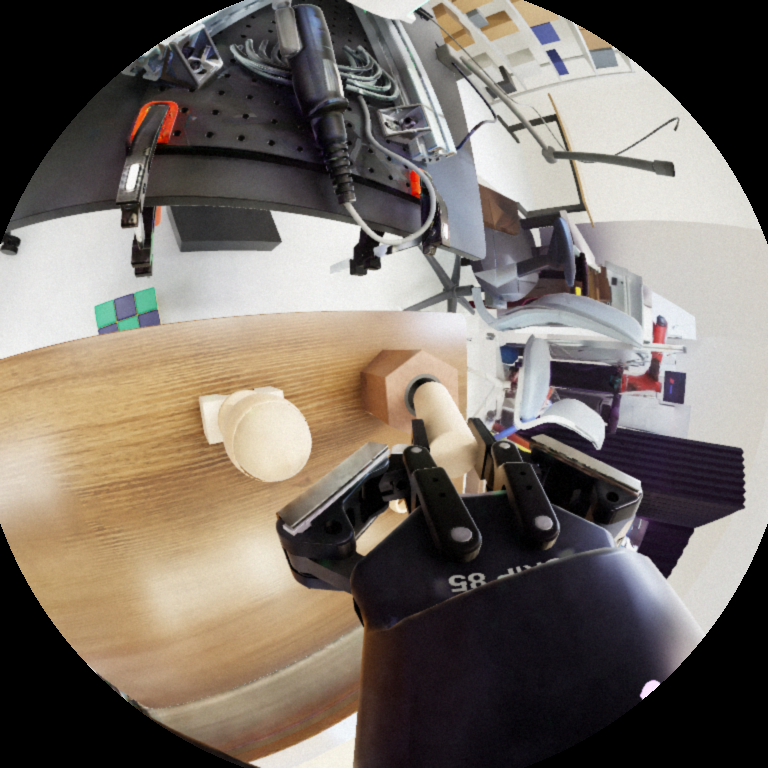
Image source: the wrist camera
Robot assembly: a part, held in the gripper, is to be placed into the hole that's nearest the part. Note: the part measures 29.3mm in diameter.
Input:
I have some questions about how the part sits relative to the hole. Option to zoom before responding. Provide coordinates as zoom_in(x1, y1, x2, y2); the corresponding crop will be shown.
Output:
zoom_in(350, 320, 530, 500)
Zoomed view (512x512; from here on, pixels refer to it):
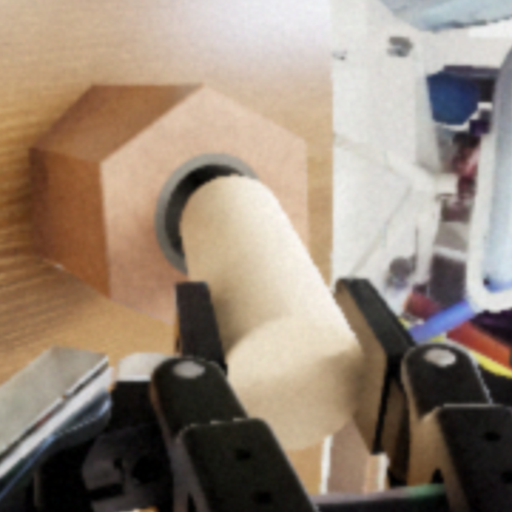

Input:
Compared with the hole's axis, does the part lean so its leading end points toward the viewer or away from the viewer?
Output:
Away

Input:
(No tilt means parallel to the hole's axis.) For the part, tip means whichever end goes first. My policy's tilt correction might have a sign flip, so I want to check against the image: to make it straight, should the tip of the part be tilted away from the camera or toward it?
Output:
The tip should be tilted toward the camera.

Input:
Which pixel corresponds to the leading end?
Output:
(231, 224)

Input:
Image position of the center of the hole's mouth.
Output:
(213, 216)

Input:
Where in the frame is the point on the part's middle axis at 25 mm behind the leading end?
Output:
(243, 256)

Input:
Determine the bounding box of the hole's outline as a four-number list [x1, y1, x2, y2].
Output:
[165, 164, 258, 268]

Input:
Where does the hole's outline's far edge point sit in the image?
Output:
(256, 230)

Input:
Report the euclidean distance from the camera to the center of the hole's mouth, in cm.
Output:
23.9 cm

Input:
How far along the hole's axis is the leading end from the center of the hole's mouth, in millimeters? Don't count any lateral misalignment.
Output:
10.6 mm

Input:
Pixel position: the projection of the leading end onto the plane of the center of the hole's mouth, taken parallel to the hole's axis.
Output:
(214, 218)

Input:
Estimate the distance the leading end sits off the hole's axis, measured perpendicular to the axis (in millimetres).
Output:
0.7

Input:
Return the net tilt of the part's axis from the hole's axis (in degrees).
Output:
23
